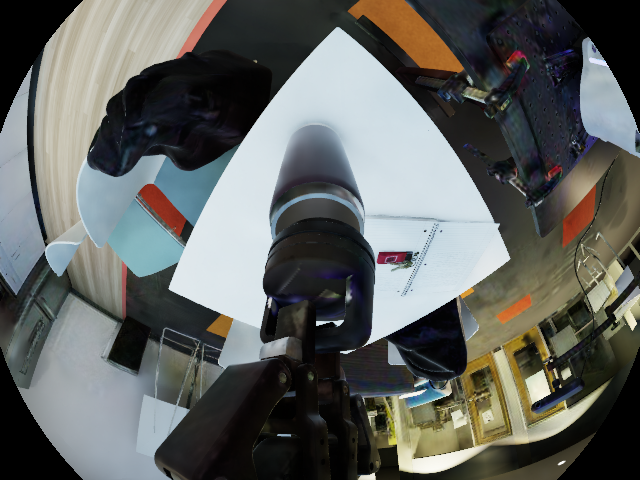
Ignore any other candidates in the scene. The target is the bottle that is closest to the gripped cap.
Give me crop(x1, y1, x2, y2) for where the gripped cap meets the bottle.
crop(220, 160, 410, 350)
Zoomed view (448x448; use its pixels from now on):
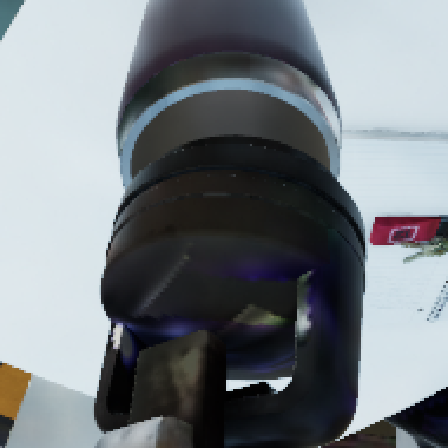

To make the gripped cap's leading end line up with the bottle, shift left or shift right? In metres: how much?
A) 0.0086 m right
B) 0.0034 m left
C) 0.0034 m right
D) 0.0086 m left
B

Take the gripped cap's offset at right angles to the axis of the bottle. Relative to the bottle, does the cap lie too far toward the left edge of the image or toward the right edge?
It lies too far toward the right edge.

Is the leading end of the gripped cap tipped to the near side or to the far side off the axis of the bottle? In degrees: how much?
Near side, 2°

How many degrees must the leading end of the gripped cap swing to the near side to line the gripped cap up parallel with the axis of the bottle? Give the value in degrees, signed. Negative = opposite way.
-2

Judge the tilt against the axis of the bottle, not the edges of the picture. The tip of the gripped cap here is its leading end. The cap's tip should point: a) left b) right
a

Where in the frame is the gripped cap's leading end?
x=242, y=221

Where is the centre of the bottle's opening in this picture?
x=230, y=174

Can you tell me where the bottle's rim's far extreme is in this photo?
x=234, y=243

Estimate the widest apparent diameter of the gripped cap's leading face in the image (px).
217 px

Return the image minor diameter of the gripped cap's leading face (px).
149 px

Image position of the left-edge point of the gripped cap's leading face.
x=137, y=215

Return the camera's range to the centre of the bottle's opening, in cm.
19.1 cm

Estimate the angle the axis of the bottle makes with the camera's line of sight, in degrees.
40°

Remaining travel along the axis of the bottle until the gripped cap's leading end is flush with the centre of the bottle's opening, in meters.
0.0226 m

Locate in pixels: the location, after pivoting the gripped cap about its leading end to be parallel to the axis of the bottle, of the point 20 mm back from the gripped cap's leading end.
x=245, y=269

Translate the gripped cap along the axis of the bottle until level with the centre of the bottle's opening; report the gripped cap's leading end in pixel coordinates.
x=239, y=175
